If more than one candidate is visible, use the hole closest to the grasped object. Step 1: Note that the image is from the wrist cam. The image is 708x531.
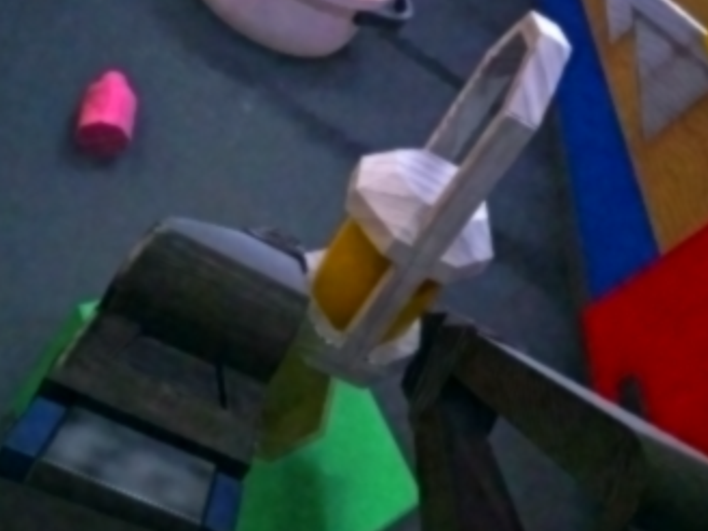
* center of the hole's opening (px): (264, 370)
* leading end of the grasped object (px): (342, 324)
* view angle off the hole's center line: 37°
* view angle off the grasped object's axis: 50°
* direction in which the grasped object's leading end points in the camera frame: [-0.49, 0.78, 0.40]
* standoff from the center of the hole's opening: 30 mm
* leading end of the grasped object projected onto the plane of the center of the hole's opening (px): (276, 384)
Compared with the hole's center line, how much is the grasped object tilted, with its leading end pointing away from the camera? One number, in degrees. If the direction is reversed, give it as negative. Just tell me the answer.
-5
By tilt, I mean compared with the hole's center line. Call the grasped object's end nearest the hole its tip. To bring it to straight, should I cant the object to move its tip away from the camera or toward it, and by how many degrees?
Tip away from the camera, 5°
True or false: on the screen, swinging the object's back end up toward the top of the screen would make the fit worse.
True
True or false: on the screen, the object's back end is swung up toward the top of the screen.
True
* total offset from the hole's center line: 5 mm
